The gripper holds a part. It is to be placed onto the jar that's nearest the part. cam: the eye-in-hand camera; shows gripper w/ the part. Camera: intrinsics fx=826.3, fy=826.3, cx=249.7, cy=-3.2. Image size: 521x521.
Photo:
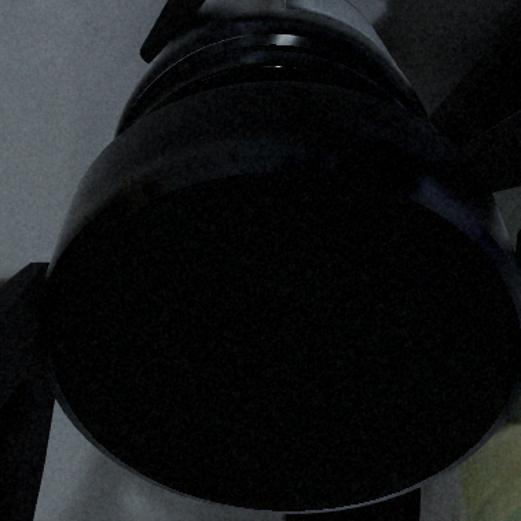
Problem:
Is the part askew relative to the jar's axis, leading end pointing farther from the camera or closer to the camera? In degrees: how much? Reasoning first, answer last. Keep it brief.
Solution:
Leading end at (282, 267)
10 mm back along its center line: (283, 320)
If it were straight, that would be at (283, 302)
The difference has a component of 19.7 px farther from the camera
At about 6.85 px/mm, that's 19.7 / 6.85 = 2.9 mm
Its back end leans asin(2.9 / 10) = 17° that way, so its leading end points closer to the camera
=> 17° closer
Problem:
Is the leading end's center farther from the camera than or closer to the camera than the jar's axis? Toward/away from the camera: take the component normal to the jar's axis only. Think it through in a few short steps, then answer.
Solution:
Leading end at (282, 267), jar at (274, 236)
Gap along the axis ≈ 12.3 mm
Pushed straight on, it lands at (281, 232)
Its miss has a component of 4.9 px closer to the camera
Scale that way ≈ 5.83 px/mm
Offset = 4.9 / 5.83 = 0.8 mm
=> Closer
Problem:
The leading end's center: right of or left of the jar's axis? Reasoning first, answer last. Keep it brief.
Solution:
Leading end at (282, 267), jar at (274, 236)
Gap along the axis ≈ 12.3 mm
Pushed straight on, it lands at (281, 232)
Its miss has a component of 7.5 px right
Scale that way ≈ 6.16 px/mm
Offset = 7.5 / 6.16 = 1.2 mm
=> Right
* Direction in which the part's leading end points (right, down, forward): [0.02, -0.43, 0.90]
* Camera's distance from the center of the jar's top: 14.0 cm
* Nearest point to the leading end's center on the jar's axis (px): (274, 273)
